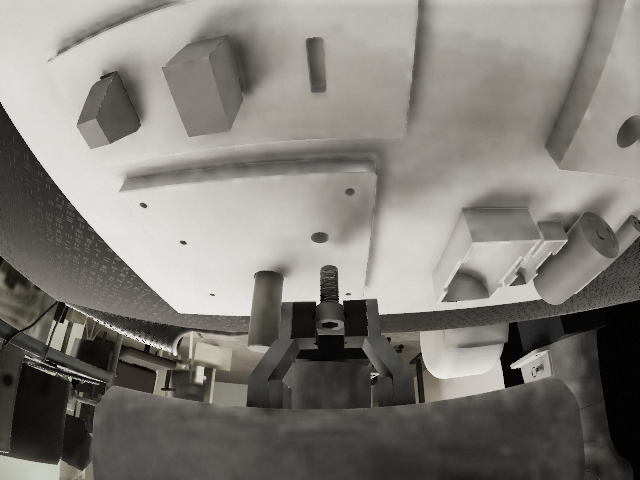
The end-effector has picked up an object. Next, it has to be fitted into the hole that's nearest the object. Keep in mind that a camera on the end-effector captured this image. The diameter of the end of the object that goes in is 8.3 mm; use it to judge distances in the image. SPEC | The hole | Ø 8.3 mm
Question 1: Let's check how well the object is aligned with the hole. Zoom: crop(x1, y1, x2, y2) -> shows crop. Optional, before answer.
crop(260, 190, 410, 340)
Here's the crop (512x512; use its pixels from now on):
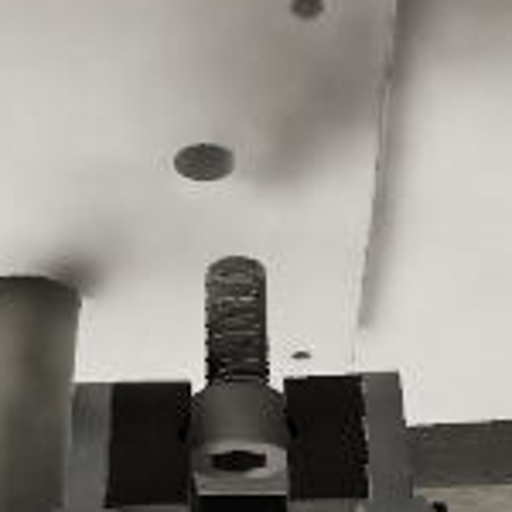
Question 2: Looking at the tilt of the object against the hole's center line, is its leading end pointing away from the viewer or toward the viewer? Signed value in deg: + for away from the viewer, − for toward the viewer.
3
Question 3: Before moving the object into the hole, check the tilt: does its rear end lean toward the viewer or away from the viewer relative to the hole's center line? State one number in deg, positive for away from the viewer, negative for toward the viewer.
-3
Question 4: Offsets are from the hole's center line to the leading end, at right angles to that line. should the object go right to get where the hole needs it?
no
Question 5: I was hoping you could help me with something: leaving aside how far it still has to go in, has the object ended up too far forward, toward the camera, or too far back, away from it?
back
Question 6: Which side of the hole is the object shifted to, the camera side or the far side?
The far side, 11 mm.
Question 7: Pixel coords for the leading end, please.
(235, 270)
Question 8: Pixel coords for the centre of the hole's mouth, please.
(205, 163)
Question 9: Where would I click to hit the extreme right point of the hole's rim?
(237, 163)
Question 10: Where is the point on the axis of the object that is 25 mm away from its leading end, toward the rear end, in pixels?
(238, 438)
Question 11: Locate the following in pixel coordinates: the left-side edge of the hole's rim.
(173, 163)
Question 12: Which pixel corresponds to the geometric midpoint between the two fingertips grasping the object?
(238, 385)
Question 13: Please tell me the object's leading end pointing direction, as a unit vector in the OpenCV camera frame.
[0.00, -0.78, 0.63]
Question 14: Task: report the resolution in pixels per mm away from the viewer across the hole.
4.4
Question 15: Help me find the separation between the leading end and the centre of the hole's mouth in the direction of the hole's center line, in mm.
10 mm
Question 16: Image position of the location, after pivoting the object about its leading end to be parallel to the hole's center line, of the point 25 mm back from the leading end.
(236, 442)
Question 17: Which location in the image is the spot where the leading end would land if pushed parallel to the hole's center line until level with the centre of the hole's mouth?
(235, 208)
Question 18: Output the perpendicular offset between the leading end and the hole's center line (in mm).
12 mm
